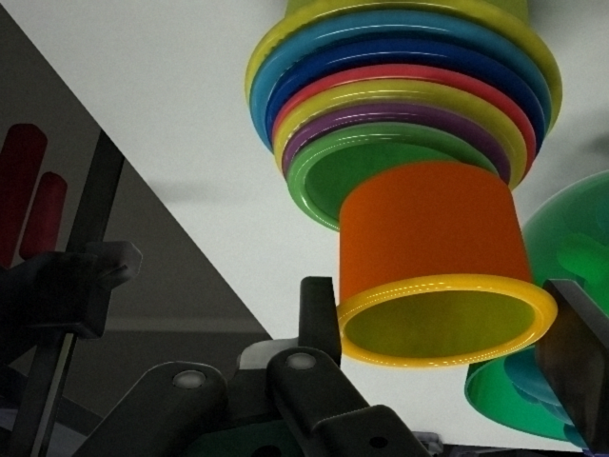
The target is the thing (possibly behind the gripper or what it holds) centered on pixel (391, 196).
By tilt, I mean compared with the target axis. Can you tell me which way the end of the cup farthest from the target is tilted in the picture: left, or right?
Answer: Right

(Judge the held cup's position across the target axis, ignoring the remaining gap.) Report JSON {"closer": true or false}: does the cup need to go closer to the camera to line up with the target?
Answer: {"closer": false}

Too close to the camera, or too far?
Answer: Too close.

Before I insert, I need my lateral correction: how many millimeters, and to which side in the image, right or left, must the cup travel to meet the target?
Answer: 8.2 mm, left
